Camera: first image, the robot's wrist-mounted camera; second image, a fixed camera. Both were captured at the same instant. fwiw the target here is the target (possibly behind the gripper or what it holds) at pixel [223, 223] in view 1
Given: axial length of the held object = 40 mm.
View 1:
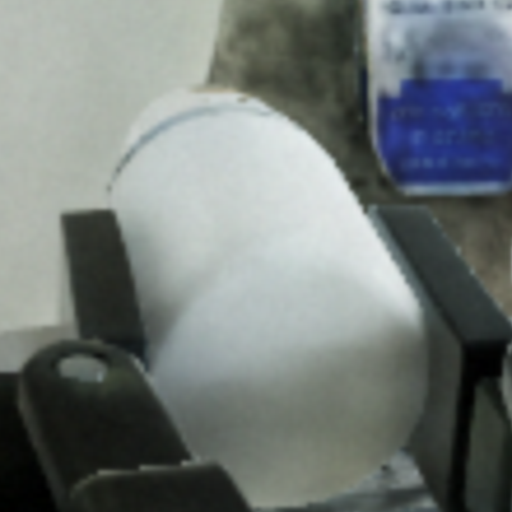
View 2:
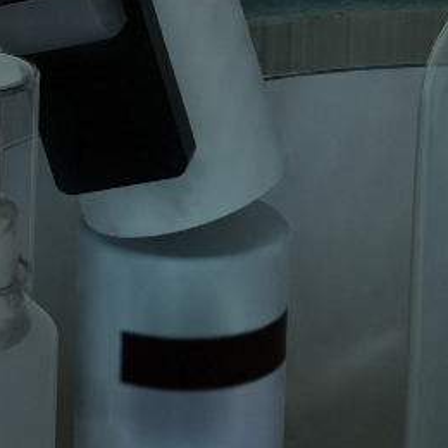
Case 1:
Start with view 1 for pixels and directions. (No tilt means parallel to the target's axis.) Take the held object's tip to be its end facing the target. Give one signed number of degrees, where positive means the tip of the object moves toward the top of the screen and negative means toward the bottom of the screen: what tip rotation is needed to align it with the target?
-17
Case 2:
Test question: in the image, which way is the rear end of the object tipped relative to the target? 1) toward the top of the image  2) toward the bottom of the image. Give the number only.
2
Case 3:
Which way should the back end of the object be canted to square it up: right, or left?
It should be canted left.
